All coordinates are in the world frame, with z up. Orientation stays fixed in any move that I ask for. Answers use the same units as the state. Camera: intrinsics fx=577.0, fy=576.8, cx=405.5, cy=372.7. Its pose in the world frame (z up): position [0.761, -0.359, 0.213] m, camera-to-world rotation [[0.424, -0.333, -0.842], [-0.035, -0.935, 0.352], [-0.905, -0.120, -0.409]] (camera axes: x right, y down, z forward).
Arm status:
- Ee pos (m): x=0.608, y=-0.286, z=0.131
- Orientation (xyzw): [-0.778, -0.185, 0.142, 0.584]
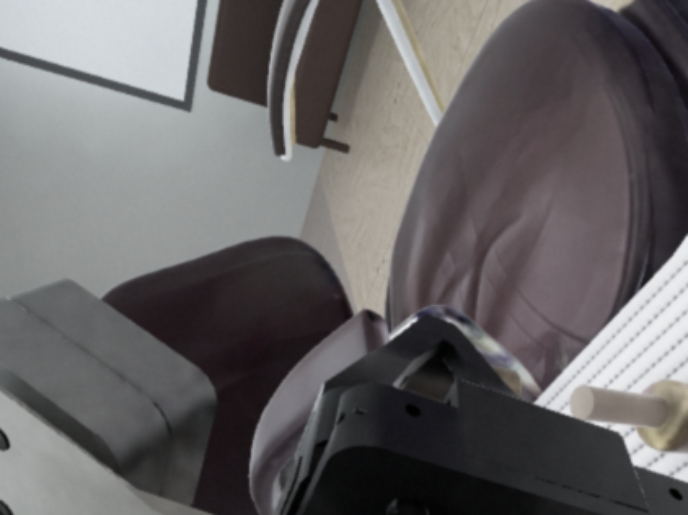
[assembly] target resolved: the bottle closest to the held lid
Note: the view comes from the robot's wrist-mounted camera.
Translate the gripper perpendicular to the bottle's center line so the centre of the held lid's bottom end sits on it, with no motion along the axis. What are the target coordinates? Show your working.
Now at x=0.608, y=-0.286, z=0.131
Move by x=0.005, y=-0.002, z=0.000
x: 0.608 + 0.005 = 0.613
y: -0.286 - 0.002 = -0.288
z: 0.131 + 0.000 = 0.131
Answer: x=0.613, y=-0.288, z=0.131
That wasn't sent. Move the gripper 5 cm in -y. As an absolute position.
x=0.608, y=-0.336, z=0.131
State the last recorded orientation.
[-0.778, -0.185, 0.142, 0.584]
